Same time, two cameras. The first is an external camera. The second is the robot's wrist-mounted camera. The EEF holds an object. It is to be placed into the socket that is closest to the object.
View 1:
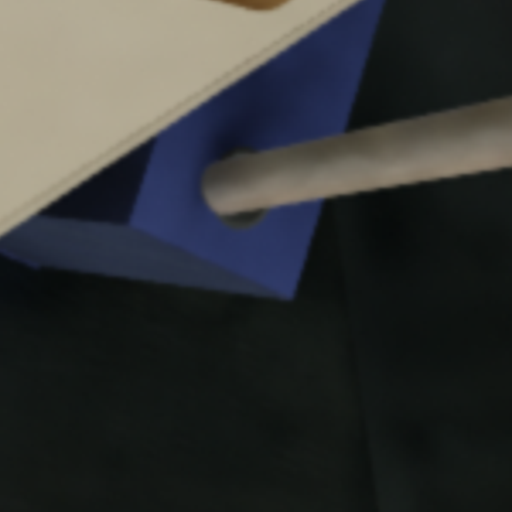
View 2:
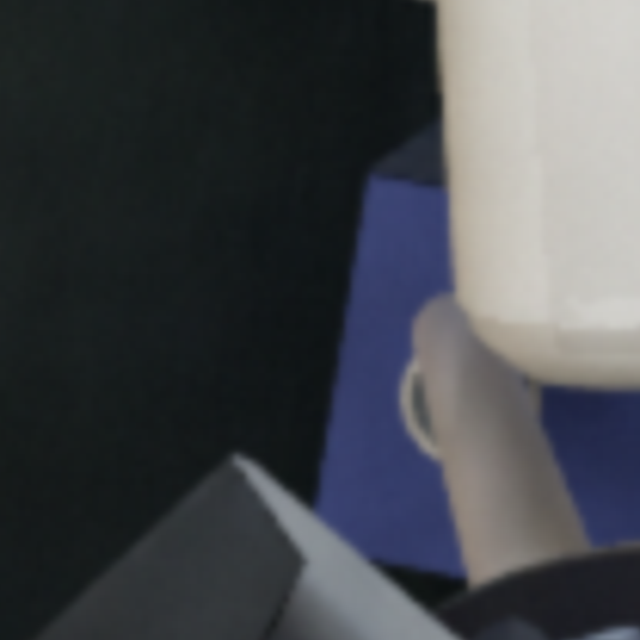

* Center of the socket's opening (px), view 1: (242, 188)
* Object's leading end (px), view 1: (213, 189)
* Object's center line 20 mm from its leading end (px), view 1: (443, 144)
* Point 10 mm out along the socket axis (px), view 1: (340, 196)
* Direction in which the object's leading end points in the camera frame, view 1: [-0.63, 0.17, 0.76]
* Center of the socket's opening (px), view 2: (470, 399)
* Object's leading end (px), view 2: (454, 330)
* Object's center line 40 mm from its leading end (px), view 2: (540, 597)
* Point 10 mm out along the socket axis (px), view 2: (436, 438)
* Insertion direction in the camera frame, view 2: [0.14, -0.03, 0.99]
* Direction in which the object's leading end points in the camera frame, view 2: [-0.07, -0.11, 0.99]
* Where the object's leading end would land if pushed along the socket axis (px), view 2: (455, 329)
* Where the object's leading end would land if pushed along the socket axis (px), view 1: (209, 189)
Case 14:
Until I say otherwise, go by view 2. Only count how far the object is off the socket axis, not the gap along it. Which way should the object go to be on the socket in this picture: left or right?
right
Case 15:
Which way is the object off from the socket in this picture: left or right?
left
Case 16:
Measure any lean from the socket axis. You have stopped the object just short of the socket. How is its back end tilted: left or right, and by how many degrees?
Right, 12°
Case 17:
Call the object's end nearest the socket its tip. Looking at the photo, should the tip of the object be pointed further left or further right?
It should be pointed further right.
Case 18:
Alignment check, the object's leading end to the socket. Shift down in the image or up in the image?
Down
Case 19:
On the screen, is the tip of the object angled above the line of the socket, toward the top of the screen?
Yes
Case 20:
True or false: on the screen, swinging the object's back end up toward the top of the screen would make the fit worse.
False
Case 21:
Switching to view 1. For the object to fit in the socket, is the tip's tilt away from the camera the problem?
No
